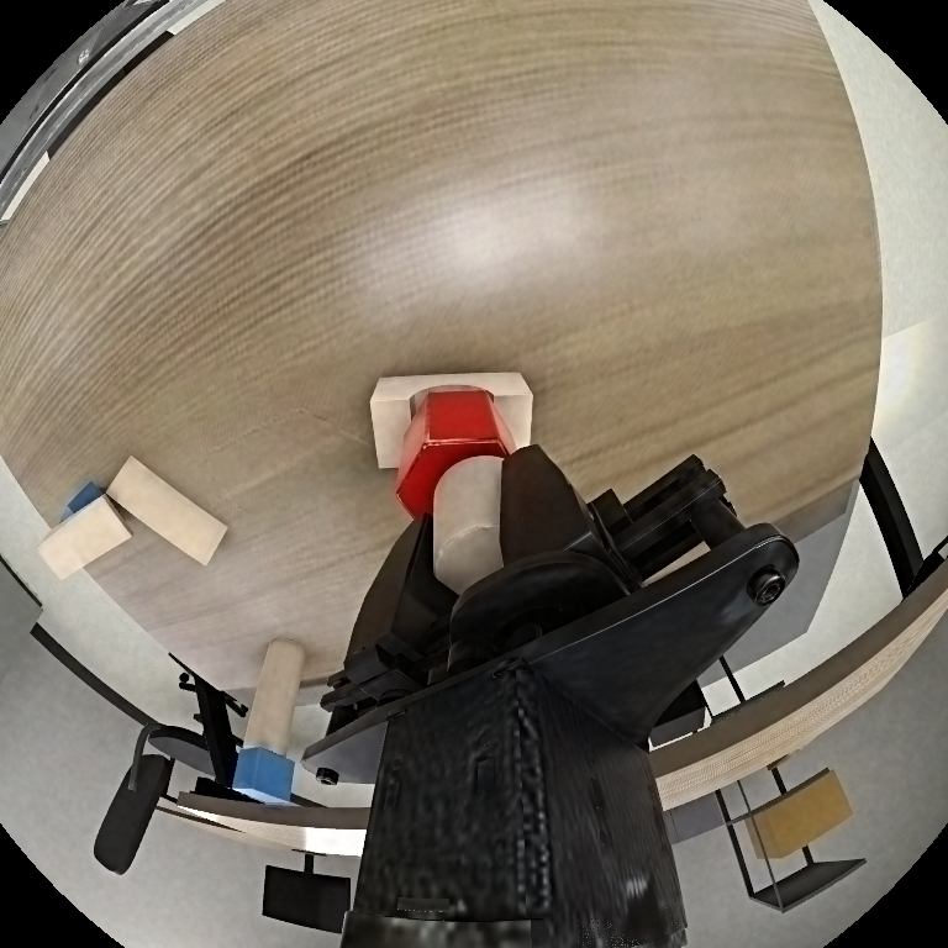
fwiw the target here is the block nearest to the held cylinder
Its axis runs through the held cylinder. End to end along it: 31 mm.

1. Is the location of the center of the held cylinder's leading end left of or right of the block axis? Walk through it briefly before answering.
Leading end at (483, 497), block at (463, 495)
Gap along the axis ≈ 2.9 mm
Pushed straight on, it lands at (482, 491)
Its miss has a component of 19.2 px right
Scale that way ≈ 3.3 px/mm
Offset = 19.2 / 3.3 = 5.8 mm
=> Right
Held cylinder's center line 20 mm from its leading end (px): (490, 541)
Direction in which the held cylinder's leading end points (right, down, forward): [-0.07, -0.52, 0.85]
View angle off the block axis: 35 deg
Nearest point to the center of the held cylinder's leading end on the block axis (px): (463, 501)
